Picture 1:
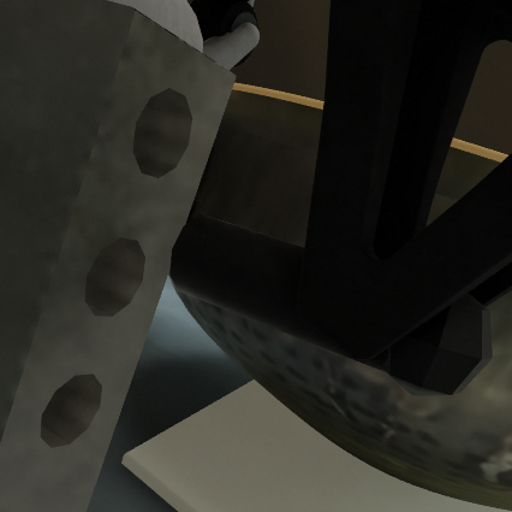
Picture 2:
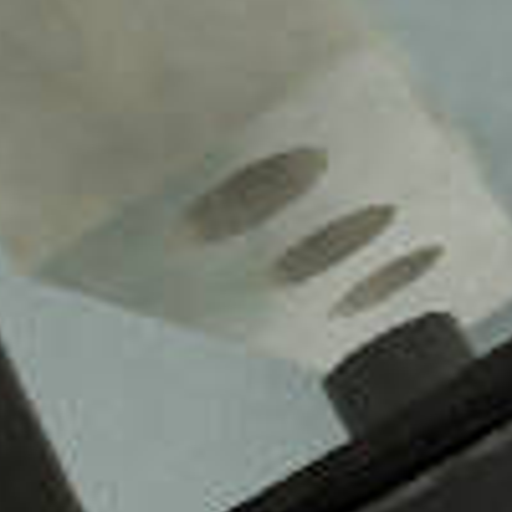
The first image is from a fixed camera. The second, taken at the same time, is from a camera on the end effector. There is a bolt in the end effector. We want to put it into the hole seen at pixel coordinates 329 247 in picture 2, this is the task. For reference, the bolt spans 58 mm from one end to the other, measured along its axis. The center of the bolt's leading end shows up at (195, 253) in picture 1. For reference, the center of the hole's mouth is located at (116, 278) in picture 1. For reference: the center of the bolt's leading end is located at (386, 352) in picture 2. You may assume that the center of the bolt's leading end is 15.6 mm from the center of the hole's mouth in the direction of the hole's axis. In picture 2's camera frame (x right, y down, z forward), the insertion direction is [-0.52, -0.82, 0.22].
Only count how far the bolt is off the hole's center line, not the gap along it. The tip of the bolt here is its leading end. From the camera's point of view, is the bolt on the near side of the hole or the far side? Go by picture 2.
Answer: The near side.
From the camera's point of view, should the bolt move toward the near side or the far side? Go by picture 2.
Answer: Toward the far side.
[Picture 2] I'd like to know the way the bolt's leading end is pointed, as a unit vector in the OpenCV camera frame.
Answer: [-0.51, -0.82, 0.28]
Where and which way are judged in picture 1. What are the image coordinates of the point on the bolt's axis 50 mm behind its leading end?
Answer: (438, 341)
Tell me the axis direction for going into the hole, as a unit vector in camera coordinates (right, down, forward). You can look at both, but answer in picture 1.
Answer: [-0.81, -0.39, 0.43]
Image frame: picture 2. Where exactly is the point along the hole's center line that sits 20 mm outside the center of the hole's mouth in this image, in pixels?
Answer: (420, 400)
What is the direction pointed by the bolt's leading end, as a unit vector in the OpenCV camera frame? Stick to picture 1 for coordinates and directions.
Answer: [-0.83, -0.33, 0.45]
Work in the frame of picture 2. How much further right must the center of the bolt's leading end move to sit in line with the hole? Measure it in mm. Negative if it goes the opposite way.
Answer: +0.5
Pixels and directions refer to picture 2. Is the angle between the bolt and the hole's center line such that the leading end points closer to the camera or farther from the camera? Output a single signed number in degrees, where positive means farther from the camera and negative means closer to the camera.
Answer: +4
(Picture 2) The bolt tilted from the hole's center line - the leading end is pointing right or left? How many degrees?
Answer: Right, 1 degree
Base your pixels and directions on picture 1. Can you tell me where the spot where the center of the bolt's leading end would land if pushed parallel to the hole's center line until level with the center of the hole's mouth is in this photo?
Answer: (136, 227)
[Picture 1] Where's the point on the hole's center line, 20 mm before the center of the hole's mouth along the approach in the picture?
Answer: (191, 315)
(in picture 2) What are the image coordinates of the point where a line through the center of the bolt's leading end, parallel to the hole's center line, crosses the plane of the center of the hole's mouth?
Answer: (311, 227)
